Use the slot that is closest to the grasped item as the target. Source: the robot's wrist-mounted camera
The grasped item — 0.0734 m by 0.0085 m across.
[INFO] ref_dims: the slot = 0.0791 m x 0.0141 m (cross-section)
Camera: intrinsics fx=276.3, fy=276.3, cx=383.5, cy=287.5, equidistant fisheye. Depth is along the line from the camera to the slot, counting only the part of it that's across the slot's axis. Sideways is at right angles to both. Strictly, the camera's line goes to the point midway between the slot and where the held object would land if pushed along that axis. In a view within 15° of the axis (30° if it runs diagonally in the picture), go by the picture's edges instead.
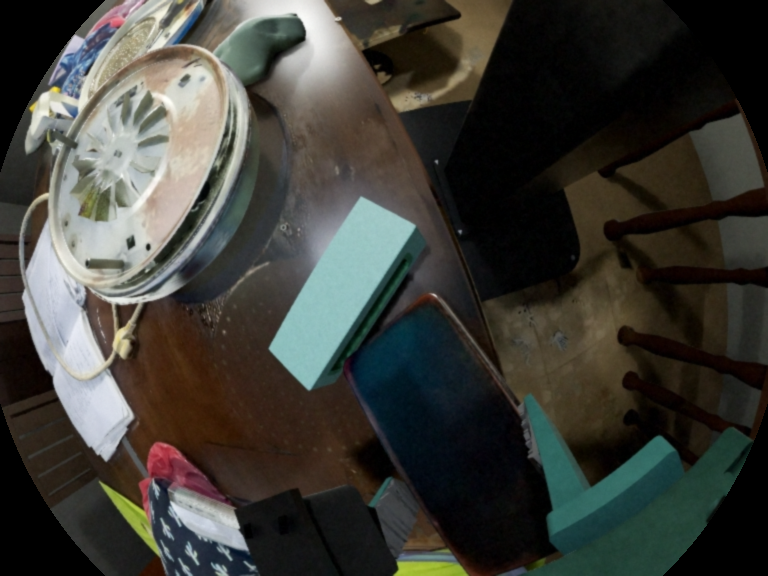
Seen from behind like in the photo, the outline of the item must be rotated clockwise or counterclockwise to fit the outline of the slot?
clockwise
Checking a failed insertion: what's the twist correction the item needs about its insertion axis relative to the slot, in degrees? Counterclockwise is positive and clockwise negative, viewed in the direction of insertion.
-4°
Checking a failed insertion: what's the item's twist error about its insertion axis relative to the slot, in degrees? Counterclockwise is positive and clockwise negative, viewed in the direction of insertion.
4°
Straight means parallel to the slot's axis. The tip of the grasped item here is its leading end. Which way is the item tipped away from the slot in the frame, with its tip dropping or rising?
rising
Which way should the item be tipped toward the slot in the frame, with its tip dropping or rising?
dropping
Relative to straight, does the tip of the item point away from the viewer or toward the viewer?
away
